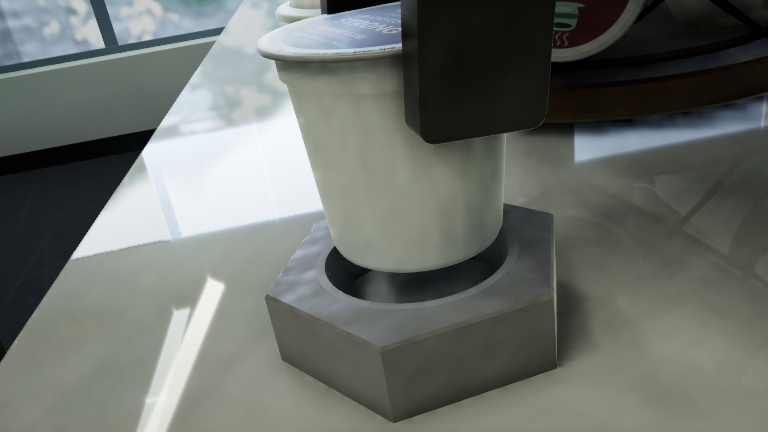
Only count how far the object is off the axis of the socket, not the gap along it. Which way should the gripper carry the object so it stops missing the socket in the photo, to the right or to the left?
It should carry it to the left.
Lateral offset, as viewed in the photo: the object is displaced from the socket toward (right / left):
Right
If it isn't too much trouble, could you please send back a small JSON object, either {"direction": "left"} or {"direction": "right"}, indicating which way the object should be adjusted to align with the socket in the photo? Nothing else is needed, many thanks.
{"direction": "left"}
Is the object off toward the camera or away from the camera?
away from the camera
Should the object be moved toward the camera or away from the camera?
toward the camera
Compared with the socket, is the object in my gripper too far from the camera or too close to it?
It's too far from the camera.
